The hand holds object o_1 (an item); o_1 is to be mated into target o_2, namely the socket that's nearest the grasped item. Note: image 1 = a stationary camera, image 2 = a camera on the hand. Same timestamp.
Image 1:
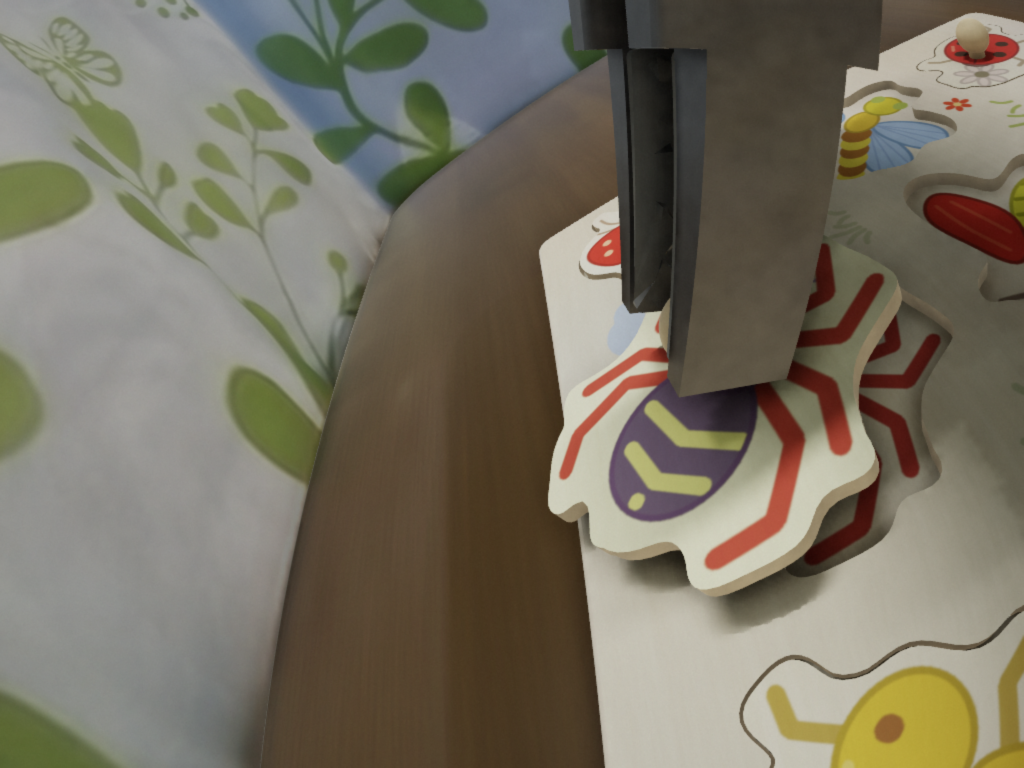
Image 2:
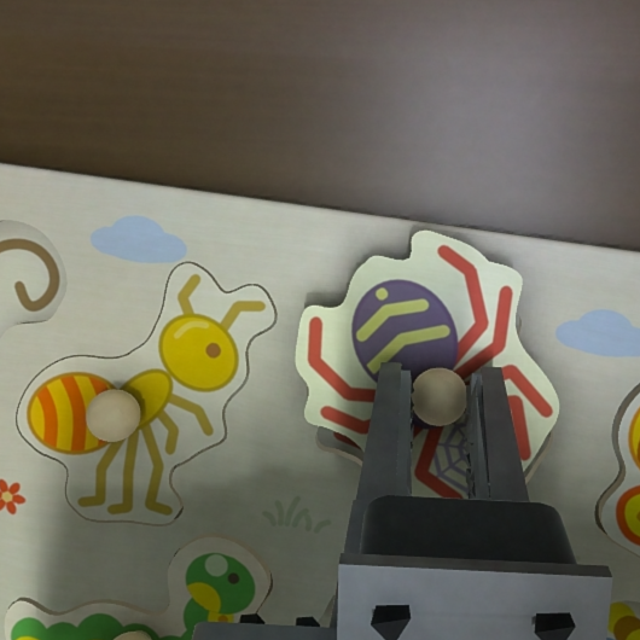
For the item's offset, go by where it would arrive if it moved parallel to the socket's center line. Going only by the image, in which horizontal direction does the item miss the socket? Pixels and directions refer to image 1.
Leftward
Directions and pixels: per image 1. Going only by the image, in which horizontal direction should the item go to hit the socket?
Rightward
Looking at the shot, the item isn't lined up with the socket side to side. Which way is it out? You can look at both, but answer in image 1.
Left
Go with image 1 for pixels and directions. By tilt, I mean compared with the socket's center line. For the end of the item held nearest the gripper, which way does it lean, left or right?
left
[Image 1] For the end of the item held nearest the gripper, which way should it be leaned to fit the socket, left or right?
right
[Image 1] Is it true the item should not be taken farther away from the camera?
No
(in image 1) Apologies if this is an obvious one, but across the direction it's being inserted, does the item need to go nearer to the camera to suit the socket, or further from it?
further
